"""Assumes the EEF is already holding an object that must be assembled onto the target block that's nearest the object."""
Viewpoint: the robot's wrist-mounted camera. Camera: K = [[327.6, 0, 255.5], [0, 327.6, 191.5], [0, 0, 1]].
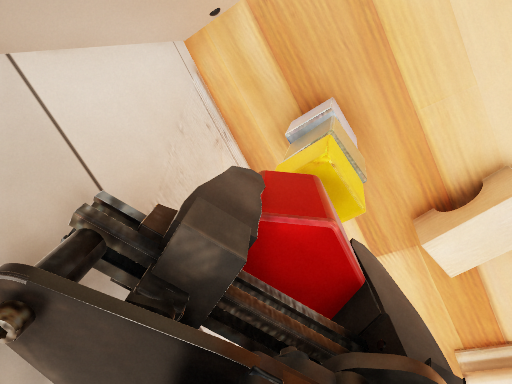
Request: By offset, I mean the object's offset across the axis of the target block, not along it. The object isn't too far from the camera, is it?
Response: Yes, it is.
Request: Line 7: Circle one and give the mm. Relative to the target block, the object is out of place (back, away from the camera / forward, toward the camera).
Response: Back, away from the camera, 5.7 mm
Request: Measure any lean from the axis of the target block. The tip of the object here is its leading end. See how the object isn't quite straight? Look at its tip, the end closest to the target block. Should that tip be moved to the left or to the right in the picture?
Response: Right
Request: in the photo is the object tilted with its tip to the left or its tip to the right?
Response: left
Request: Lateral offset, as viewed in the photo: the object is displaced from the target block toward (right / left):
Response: Left
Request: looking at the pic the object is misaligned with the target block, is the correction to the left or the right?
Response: to the right
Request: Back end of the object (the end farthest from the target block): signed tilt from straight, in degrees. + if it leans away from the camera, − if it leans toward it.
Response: -8°
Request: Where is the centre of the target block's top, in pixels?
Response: (314, 201)
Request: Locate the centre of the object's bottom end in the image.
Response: (284, 218)
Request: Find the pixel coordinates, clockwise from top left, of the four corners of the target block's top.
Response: (264, 191), (328, 154), (367, 213), (302, 243)
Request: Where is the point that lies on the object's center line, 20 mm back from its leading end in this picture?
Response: (285, 243)
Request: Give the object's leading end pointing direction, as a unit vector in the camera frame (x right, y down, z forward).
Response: [0.06, -0.34, 0.94]
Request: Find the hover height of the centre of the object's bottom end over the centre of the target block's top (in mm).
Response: 8.5
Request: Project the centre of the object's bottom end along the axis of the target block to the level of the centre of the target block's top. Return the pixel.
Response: (287, 207)
